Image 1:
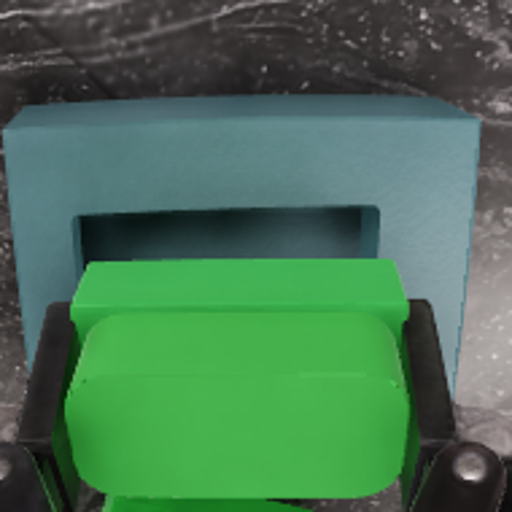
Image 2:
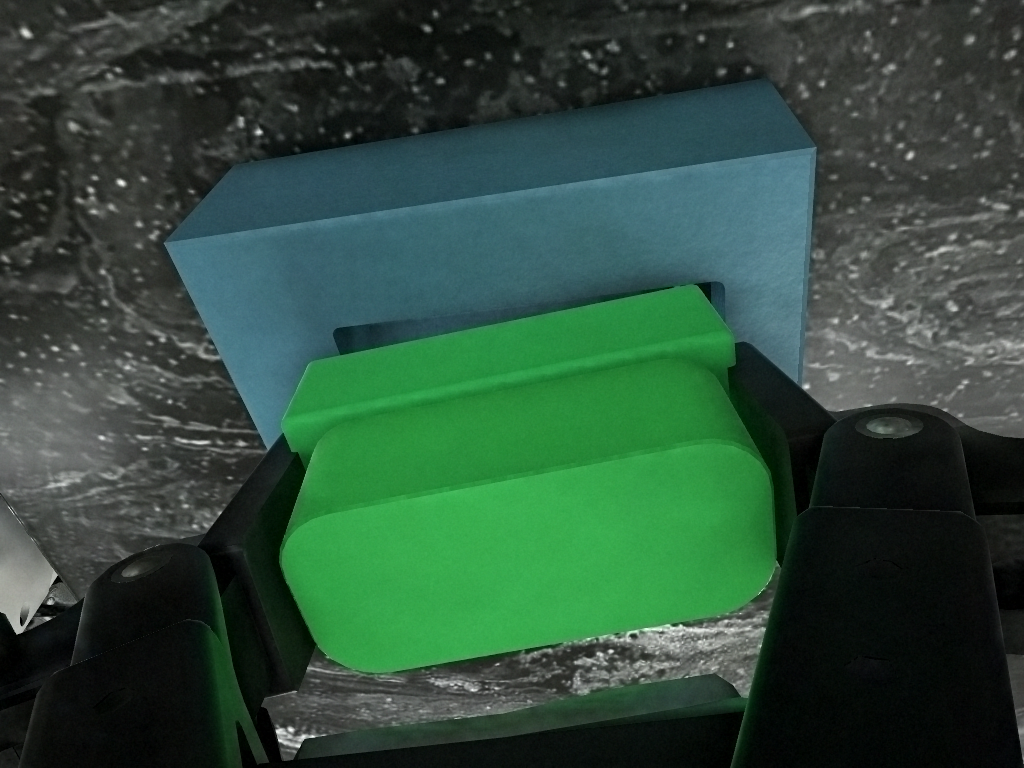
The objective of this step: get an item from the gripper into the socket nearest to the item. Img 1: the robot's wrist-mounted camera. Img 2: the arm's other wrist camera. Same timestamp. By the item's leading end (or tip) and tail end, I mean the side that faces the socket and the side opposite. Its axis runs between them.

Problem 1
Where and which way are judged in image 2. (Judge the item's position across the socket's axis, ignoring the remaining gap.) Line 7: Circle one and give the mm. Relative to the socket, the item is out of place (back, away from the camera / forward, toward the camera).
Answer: Forward, toward the camera, 4.3 mm

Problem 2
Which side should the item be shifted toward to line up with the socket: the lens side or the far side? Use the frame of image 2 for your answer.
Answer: the far side

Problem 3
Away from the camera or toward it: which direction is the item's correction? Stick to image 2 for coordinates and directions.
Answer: Away from the camera.

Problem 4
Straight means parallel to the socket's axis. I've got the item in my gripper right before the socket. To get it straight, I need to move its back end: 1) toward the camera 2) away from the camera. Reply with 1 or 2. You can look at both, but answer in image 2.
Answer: 2

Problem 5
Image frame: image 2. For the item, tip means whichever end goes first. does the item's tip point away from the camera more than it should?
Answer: yes

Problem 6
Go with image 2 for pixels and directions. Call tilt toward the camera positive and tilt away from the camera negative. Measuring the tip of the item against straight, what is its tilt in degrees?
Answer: -9°

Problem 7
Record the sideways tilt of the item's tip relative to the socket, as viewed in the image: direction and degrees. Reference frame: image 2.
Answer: Left, 5°

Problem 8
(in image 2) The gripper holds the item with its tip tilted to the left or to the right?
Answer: The tip is tilted to the left.

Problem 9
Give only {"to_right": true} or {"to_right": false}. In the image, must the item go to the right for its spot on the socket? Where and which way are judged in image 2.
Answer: {"to_right": true}

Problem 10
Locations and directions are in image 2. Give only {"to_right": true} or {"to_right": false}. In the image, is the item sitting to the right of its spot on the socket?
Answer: {"to_right": false}

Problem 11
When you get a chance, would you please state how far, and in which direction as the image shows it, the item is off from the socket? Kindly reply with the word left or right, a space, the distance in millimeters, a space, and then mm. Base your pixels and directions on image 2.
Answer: left 2.9 mm
